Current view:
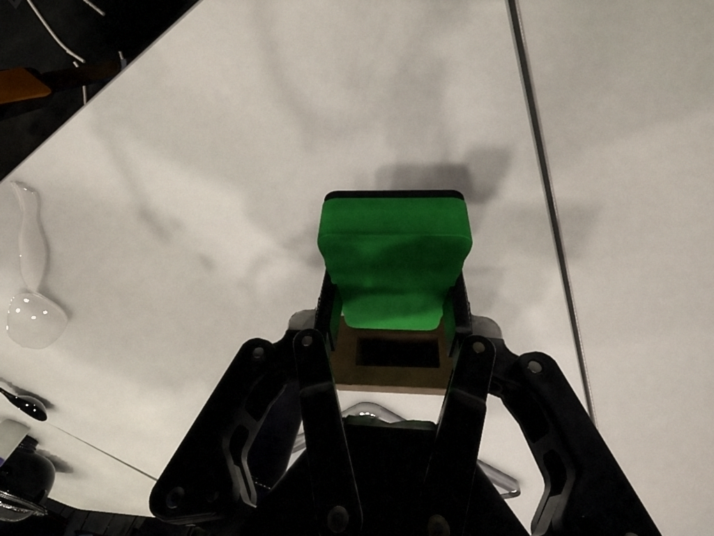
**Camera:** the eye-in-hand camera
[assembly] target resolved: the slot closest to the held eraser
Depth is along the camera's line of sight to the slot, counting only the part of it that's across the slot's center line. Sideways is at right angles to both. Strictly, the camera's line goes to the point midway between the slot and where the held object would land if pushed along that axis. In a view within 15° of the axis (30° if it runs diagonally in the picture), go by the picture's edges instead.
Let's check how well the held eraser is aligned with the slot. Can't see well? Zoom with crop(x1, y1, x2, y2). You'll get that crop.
crop(280, 130, 550, 400)
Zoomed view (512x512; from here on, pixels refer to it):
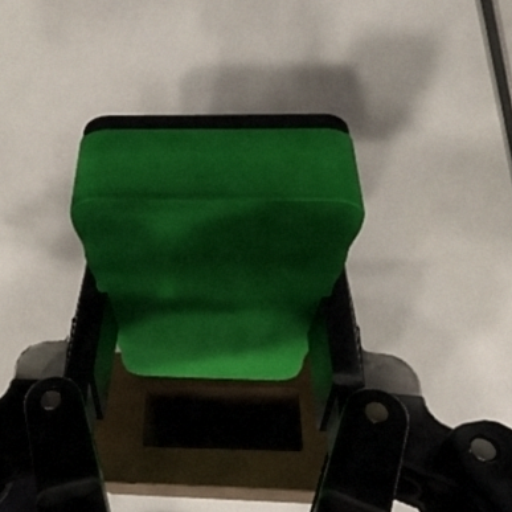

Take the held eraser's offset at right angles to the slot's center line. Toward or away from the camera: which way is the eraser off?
Away from the camera

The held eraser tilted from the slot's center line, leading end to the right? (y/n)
no

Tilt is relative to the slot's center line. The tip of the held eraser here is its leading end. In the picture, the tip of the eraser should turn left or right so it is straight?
right

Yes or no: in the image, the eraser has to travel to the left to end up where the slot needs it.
Yes

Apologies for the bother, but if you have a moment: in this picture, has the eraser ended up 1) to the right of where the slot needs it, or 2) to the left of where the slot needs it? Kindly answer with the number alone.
1
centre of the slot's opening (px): [220, 417]
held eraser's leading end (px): [210, 348]
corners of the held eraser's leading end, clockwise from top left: [140, 317], [283, 321], [286, 381], [135, 376]
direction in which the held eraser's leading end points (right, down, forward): [0.09, 0.48, 0.87]

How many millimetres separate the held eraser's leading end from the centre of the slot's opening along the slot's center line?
Can't tell exactly from nearly end-on: roughly 12 to 36 mm. A side view would settle it.
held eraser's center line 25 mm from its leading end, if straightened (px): [198, 321]
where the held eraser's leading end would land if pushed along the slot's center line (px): [220, 370]
